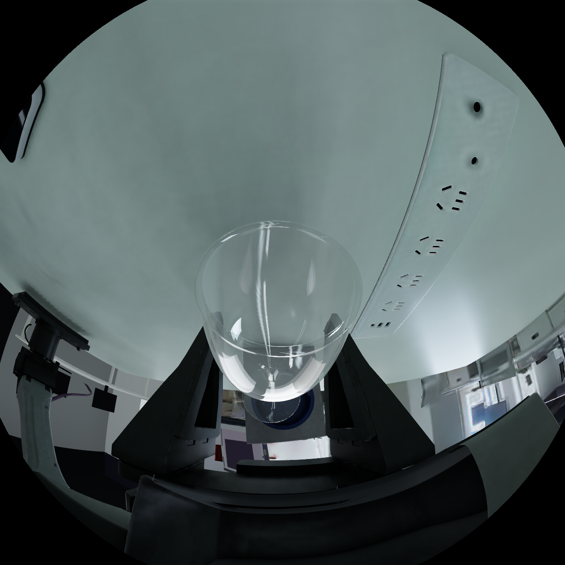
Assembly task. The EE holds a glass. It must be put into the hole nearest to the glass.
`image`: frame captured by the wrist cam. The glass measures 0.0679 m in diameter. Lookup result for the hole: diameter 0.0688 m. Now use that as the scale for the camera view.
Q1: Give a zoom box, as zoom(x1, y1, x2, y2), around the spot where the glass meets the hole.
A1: zoom(230, 270, 440, 480)
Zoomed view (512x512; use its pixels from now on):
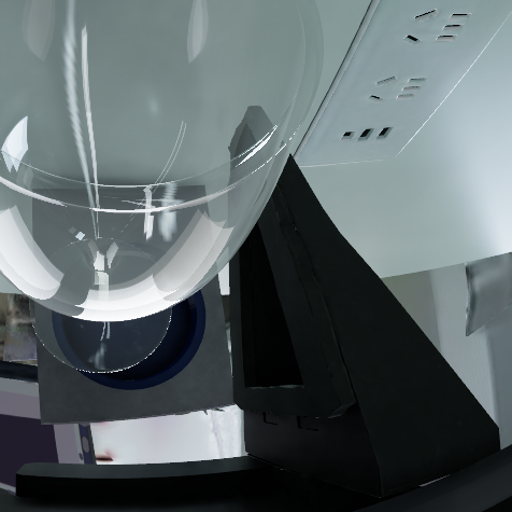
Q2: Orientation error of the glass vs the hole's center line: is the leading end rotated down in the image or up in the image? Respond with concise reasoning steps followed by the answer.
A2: Leading end at (100, 304)
50 mm back along its center line: (102, 285)
If it were straight, that would be at (115, 289)
The difference has a component of 3.4 px up in the image
At about 2.44 px/mm, that's 3.4 / 2.44 = 1.4 mm
Its rear end leans asin(1.4 / 50) = 2° that way, so its leading end points down in the image
=> Down
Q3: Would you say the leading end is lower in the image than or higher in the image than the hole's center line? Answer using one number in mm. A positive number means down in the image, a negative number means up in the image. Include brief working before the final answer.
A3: Leading end at (100, 304), hole at (130, 314)
Gap along the axis ≈ 11.6 mm
Pushed straight in, it lands at (98, 307)
Its miss has a component of 6.4 px up in the image
Scale that way ≈ 1.91 px/mm
Offset = 6.4 / 1.91 = 3.4 mm
=> -3.4
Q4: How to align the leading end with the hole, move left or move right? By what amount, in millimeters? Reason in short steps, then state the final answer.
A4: Leading end at (100, 304), hole at (130, 314)
Gap along the axis ≈ 11.6 mm
Pushed straight in, it lands at (98, 307)
Its miss has a component of 32.4 px left
Scale that way ≈ 1.99 px/mm
Offset = 32.4 / 1.99 = 16.3 mm
=> 16.3 mm right
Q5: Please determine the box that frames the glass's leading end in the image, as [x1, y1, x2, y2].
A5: [30, 239, 171, 372]
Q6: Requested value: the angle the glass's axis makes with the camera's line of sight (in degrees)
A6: 9
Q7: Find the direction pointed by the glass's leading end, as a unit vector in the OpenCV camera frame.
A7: [-0.06, 0.63, 0.78]
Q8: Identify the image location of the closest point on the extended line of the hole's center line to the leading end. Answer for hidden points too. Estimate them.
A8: (134, 312)
